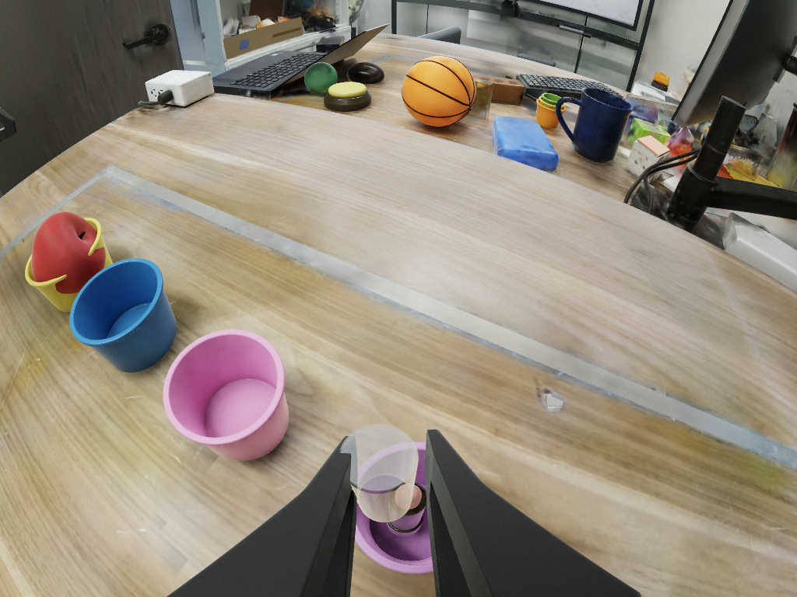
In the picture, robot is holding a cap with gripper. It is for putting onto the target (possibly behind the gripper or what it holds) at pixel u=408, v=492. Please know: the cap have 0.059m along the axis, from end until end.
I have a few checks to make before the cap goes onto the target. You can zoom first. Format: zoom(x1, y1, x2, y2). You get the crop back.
zoom(350, 440, 450, 540)
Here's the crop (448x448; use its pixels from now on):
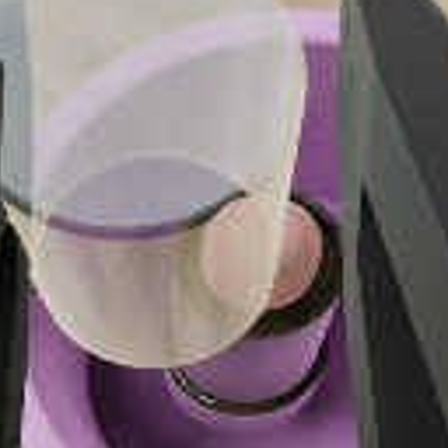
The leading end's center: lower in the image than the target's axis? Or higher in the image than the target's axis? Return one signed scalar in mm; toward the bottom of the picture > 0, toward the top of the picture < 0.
+3
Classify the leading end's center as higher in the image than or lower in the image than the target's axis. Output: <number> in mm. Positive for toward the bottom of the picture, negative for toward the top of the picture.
+3
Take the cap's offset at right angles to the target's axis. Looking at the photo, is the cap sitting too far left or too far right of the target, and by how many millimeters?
Too far left, 9 mm
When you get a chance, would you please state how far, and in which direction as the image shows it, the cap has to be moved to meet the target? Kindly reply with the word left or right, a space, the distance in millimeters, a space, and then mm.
right 9 mm
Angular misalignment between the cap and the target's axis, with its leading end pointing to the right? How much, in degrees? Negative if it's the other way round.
+1
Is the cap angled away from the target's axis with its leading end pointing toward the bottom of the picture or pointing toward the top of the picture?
up
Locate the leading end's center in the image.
[156, 261]
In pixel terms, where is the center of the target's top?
[263, 235]
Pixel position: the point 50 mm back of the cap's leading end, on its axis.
[143, 114]
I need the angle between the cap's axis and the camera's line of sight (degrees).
10 deg
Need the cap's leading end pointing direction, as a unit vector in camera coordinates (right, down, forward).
[-0.02, 0.63, 0.78]
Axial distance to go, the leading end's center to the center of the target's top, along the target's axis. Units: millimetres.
Can't tell exactly from nearly end-on: probably 0 to 9 mm. A look from the side would settle it.
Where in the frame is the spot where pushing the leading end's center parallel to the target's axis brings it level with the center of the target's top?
[156, 264]
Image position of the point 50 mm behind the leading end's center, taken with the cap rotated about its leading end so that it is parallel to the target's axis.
[154, 83]
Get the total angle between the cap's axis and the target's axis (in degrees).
2 deg
